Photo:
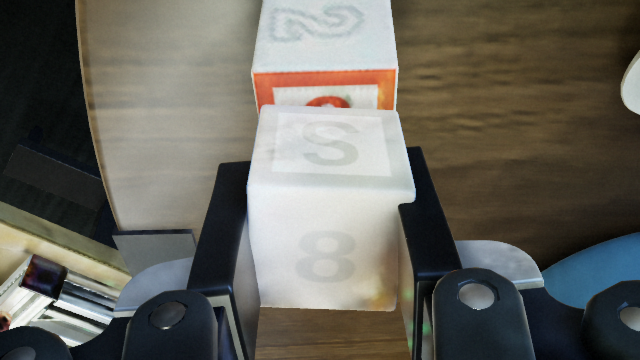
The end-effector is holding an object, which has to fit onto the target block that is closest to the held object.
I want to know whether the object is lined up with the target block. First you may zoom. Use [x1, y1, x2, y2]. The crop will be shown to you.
[150, 0, 510, 360]
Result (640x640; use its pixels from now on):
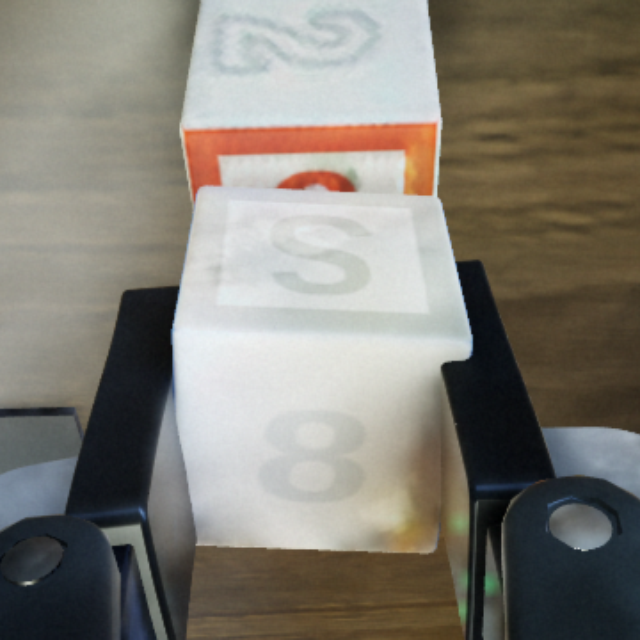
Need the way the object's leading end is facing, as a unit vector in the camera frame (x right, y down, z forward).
[0.00, -0.55, 0.84]
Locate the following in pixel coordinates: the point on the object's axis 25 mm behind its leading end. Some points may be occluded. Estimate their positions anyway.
(314, 418)
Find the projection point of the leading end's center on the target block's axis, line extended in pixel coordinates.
(314, 247)
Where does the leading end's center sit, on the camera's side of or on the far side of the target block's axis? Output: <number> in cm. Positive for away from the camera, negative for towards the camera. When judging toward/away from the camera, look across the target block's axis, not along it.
0.76
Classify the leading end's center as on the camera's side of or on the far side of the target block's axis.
far side
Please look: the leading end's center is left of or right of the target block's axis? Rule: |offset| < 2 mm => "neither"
neither
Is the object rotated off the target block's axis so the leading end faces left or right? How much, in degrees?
left, 0.5°
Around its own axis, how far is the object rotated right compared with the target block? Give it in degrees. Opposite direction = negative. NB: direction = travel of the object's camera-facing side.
5.7
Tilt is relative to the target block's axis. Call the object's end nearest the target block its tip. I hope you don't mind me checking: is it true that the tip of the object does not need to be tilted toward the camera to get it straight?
No
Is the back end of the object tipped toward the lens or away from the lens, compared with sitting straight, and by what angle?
Toward the lens, 14.1°
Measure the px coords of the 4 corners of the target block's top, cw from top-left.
(176, 127), (444, 118), (431, 303), (206, 309)
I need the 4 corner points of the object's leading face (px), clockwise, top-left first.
(197, 181), (441, 193), (413, 389), (196, 380)
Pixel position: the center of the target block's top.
(314, 222)
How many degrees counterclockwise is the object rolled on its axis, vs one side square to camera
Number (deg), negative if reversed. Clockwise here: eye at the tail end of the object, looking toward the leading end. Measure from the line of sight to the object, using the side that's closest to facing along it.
-4.5
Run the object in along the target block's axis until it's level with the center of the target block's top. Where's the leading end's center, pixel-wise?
(312, 267)
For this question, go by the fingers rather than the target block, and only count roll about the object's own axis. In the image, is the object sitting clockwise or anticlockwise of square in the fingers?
clockwise
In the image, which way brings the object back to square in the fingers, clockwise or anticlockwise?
anticlockwise
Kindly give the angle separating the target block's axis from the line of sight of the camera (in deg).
42.0°
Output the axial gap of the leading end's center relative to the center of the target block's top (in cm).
0.44 cm
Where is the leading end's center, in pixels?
(312, 292)
